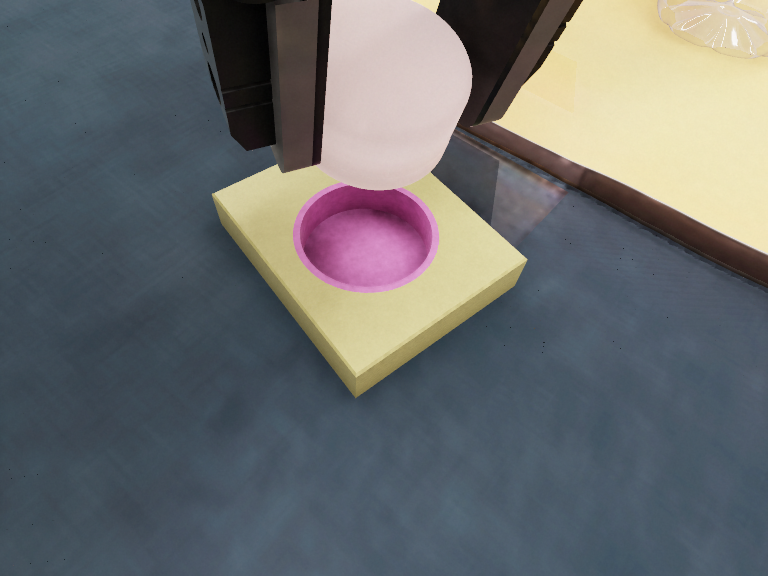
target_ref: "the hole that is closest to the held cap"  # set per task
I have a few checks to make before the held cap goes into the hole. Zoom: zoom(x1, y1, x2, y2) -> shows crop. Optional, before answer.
zoom(140, 0, 600, 460)
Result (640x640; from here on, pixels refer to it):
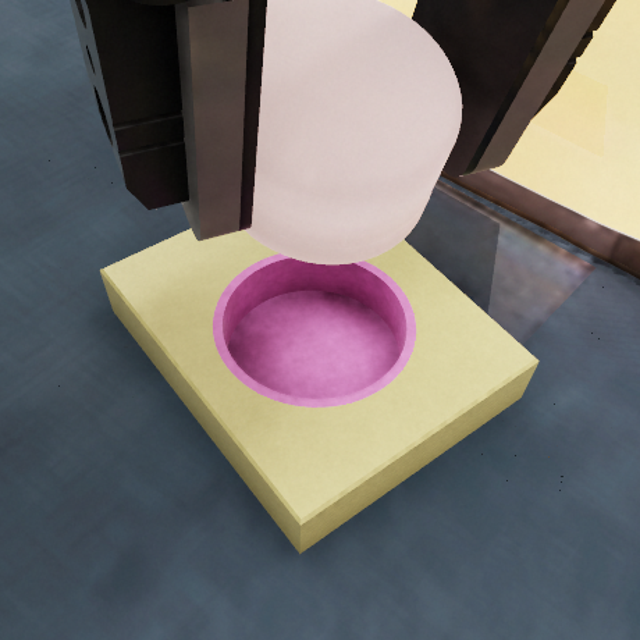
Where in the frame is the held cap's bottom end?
(322, 168)
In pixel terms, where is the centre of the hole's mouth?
(315, 322)
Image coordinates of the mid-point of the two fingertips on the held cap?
(335, 116)
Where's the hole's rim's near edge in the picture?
(312, 398)
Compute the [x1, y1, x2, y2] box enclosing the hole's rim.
[222, 256, 406, 398]
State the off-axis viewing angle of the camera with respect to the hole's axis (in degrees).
40
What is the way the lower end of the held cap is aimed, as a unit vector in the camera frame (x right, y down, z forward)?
[-0.17, 0.32, 0.93]
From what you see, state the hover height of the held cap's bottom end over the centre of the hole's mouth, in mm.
35
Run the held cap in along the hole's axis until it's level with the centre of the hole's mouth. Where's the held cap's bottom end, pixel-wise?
(316, 320)
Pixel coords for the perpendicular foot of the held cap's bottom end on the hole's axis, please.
(321, 170)
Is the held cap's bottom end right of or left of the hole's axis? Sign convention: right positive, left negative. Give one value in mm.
0
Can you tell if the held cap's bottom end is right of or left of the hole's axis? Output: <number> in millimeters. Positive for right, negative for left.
0
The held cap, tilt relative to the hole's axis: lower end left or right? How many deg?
7° left
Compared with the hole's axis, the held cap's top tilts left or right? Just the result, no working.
right
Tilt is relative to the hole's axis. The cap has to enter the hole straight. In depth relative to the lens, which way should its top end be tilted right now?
Away from the lens
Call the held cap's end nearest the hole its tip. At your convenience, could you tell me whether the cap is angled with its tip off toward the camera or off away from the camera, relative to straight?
Away
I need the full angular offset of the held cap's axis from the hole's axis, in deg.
16
